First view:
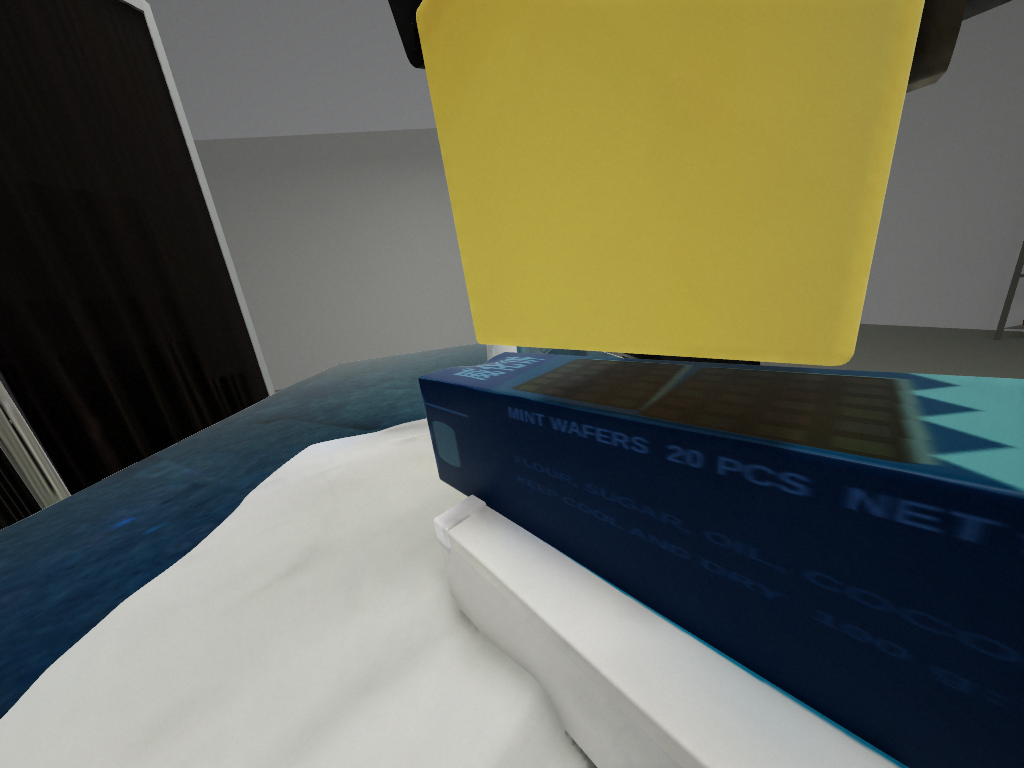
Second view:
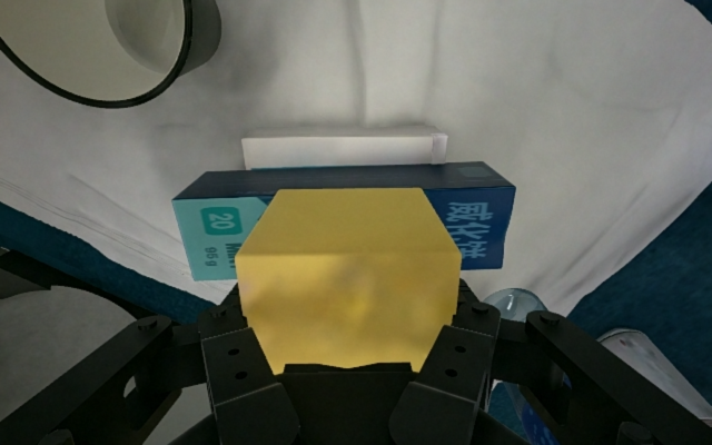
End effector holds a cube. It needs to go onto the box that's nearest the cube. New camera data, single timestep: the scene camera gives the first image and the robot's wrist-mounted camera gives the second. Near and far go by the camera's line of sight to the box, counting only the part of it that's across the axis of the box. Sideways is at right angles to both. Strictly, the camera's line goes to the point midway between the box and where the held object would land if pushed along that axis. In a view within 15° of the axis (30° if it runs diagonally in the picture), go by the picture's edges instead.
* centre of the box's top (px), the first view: [668, 382]
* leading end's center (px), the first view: [659, 317]
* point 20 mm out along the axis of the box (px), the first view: [669, 308]
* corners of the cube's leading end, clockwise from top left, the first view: [476, 346], [608, 302], [860, 285], [850, 371]
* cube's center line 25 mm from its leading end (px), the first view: [658, 212]
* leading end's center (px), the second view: [350, 252]
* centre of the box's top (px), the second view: [346, 236]
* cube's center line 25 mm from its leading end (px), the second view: [350, 276]
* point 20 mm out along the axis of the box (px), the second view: [346, 254]
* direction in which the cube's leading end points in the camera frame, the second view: [-0.01, -0.37, 0.93]
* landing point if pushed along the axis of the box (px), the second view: [350, 236]
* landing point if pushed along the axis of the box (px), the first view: [659, 382]
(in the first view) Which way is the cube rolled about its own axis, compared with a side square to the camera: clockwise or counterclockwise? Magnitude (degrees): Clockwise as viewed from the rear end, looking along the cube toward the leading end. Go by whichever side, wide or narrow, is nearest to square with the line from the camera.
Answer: 22.1 deg clockwise
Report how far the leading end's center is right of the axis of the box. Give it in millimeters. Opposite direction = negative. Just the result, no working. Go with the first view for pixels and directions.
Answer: -2.2
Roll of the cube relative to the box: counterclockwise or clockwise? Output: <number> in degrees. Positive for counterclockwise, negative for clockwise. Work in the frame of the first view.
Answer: -1.4
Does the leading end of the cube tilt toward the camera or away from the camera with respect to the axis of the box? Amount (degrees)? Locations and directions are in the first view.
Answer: 3.8 deg away
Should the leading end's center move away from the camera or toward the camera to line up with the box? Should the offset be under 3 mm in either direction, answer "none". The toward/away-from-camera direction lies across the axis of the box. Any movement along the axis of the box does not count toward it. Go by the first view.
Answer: none
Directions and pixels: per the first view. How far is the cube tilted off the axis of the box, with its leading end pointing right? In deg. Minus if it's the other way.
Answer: +0.7
